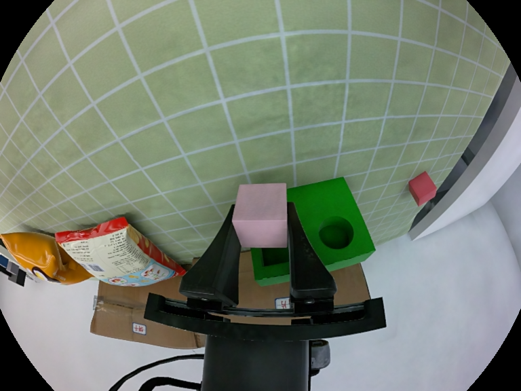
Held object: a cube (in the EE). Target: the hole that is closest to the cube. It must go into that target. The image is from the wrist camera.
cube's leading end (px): [265, 229]
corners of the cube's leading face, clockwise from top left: [246, 213], [286, 212], [287, 247], [241, 247]
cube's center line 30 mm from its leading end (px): [261, 204]
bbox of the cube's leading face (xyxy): [241, 212, 287, 247]
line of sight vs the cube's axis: 35°
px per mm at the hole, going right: 1.1
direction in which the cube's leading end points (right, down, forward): [0.11, 0.70, 0.71]
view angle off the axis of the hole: 21°
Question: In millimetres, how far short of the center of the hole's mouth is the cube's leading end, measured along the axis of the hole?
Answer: Unclear at this size: roughly 23 to 43 mm. A closer look would settle it.
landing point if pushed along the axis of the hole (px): [270, 243]
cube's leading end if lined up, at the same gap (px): [274, 231]
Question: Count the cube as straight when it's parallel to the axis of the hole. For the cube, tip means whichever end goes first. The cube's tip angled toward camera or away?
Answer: toward
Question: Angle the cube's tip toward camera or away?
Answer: away
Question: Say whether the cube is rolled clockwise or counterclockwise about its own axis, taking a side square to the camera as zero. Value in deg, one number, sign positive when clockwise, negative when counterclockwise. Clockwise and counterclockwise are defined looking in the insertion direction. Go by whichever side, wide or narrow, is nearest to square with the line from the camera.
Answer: 11
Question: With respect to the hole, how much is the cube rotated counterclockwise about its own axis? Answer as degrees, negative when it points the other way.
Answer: -11
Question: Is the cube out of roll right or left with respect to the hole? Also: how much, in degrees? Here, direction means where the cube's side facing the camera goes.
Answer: left, 11°
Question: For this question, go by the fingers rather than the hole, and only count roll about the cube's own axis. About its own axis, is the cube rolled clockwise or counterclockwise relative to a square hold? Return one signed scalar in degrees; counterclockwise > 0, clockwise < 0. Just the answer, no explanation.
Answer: -1
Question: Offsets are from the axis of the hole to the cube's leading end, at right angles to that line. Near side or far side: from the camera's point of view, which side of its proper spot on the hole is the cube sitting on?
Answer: Far side
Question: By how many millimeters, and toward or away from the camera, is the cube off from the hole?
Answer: 4 mm away from the camera.
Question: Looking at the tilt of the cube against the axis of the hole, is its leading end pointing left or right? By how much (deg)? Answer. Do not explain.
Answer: left, 5°
